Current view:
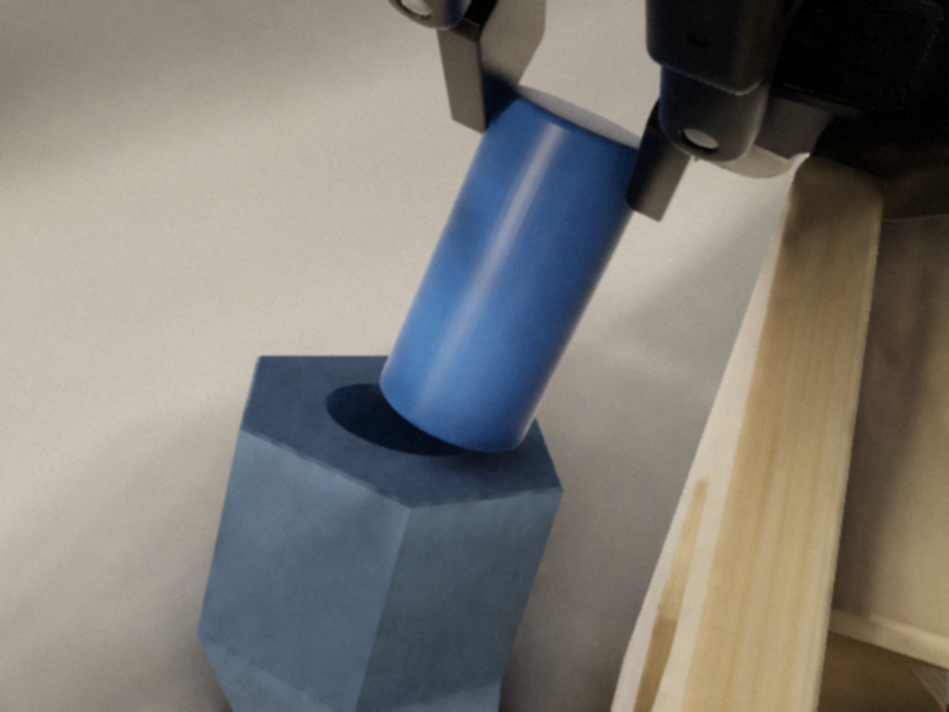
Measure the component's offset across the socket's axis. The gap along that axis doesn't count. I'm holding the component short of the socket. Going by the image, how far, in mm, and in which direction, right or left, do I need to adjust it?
8 mm, left

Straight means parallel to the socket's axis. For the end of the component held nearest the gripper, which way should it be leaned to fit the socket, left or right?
left

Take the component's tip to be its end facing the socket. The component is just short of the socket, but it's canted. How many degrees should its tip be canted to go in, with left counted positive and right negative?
-8°

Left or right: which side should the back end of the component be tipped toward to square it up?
Left

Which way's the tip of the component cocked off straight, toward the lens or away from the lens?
Away

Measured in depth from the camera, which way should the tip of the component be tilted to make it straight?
Toward the camera
